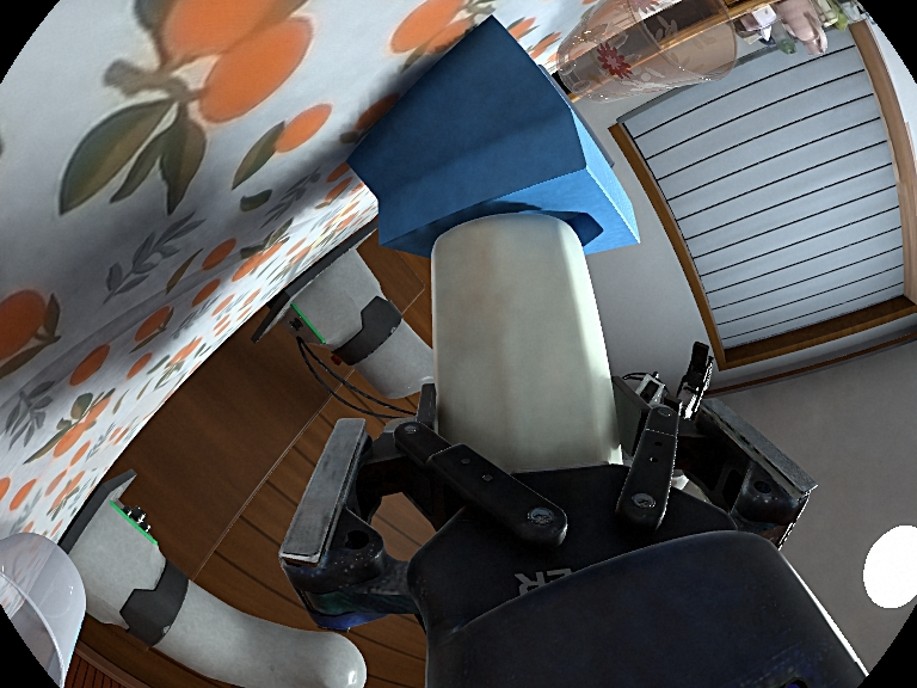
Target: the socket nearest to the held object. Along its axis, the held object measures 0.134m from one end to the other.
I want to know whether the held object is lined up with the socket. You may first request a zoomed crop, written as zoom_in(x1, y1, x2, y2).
zoom_in(270, 30, 760, 520)
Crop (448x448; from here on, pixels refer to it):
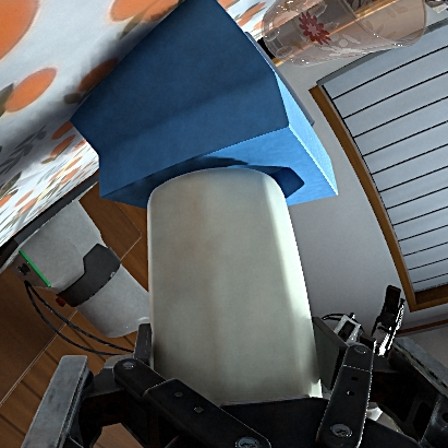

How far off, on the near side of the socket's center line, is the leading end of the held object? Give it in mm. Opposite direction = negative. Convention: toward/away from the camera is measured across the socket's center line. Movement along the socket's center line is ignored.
12.9

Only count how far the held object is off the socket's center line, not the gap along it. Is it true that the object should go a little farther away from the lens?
Yes
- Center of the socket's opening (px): (238, 192)
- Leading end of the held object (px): (212, 191)
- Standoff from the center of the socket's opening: 2.6 mm
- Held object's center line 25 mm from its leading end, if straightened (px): (218, 239)
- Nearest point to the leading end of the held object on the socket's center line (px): (239, 196)
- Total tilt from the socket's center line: 1°
